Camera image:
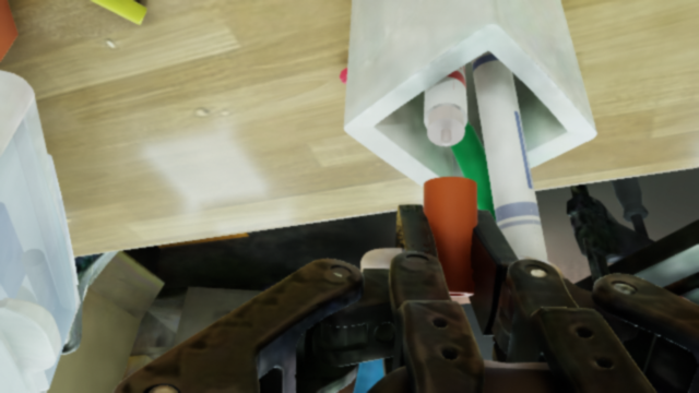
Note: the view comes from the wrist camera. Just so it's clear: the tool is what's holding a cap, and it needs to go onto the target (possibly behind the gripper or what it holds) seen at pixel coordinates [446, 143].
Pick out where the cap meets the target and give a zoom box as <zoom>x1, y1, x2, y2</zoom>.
<zoom>390, 130, 580, 320</zoom>
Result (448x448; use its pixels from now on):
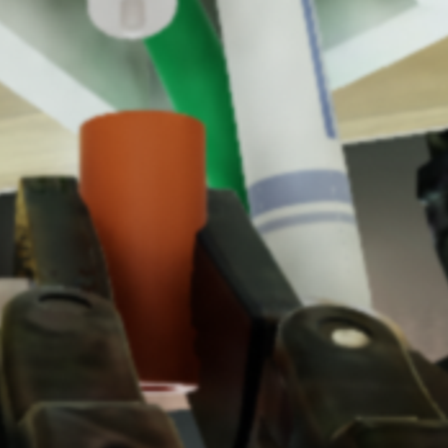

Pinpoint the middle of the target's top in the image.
[133, 33]

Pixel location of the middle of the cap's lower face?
[141, 127]

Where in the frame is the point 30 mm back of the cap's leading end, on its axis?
[143, 364]

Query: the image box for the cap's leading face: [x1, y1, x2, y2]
[79, 109, 205, 144]

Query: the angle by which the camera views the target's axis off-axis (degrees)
49 degrees

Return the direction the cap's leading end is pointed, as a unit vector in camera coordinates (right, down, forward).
[0.04, -0.97, 0.26]

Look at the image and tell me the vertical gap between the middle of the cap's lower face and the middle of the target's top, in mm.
15.8 mm

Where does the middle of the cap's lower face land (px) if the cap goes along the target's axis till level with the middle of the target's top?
[135, 34]

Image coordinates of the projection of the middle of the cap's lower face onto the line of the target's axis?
[139, 126]

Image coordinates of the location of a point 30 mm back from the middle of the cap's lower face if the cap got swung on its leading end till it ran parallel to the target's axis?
[155, 337]

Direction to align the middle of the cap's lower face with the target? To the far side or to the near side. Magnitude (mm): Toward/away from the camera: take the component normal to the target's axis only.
near side, 0.3 mm

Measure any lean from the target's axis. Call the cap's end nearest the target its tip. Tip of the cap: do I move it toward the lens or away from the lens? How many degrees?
Away from the lens, 21°

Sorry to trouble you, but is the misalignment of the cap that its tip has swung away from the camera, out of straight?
No

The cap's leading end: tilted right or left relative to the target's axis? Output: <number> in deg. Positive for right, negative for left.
3

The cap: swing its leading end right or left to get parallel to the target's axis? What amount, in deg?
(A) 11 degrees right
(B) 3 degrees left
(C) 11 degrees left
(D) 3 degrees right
B
